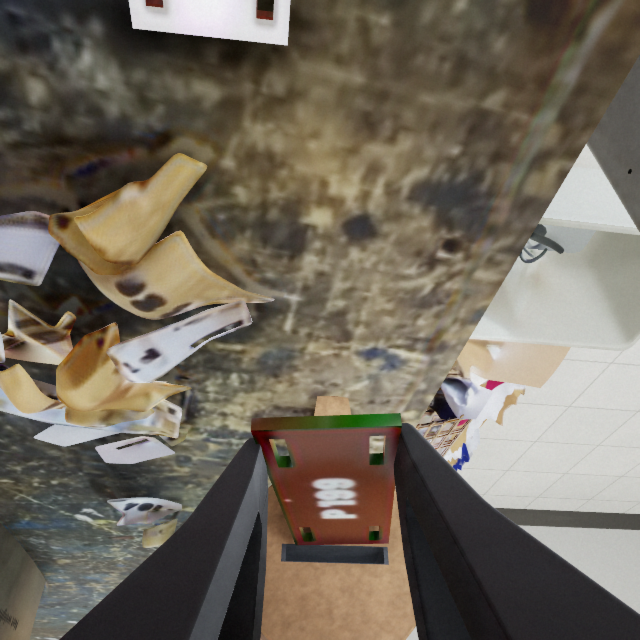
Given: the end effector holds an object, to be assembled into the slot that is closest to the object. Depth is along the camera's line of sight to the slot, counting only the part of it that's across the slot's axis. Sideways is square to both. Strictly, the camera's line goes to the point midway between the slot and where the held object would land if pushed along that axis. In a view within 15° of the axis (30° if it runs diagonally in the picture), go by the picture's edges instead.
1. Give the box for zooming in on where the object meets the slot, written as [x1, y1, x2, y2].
[220, 300, 490, 570]
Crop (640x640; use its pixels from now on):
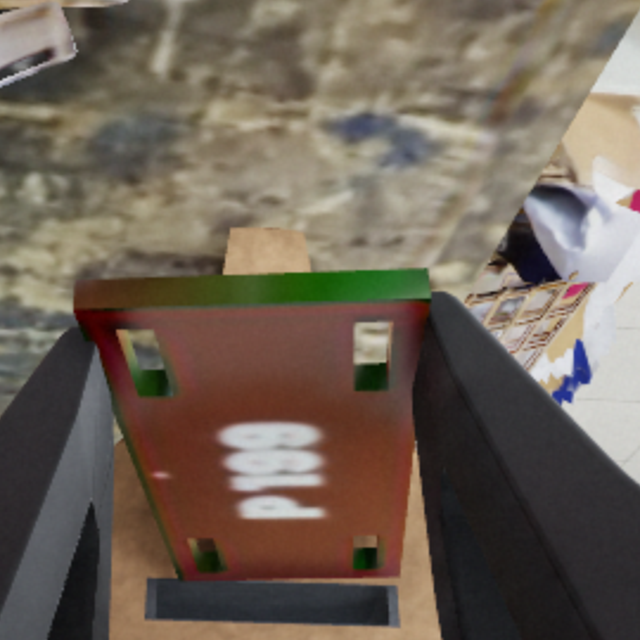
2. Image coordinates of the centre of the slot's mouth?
(273, 602)
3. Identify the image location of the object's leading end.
(288, 569)
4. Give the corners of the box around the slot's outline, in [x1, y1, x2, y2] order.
[155, 579, 389, 625]
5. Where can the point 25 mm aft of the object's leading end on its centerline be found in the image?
(280, 507)
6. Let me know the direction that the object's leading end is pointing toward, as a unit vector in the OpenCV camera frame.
[0.07, 0.61, 0.79]
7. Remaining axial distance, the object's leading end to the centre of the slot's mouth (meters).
0.0054 m
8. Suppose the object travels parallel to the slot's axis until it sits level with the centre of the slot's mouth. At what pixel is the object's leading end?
(284, 582)
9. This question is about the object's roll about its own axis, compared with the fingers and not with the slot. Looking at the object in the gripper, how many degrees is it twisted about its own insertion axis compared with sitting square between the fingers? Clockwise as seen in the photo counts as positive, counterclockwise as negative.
2°
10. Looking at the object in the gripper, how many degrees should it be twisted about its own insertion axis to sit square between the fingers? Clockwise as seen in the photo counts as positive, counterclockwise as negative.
-2°
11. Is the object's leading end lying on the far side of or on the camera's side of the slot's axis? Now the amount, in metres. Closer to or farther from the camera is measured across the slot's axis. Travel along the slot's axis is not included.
0.0029 m to the far side
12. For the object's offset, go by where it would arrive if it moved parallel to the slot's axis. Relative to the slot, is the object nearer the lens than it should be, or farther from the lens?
Farther
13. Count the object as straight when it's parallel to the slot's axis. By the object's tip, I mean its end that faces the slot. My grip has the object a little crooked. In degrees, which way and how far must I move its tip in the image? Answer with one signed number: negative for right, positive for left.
7°
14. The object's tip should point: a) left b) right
a
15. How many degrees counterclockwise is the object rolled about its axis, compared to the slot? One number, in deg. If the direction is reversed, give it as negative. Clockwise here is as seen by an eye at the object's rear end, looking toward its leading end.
0
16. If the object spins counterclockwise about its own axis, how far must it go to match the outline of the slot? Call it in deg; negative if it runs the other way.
0
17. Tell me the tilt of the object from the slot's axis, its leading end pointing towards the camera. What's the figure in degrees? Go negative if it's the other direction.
-6
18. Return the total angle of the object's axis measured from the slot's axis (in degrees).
10
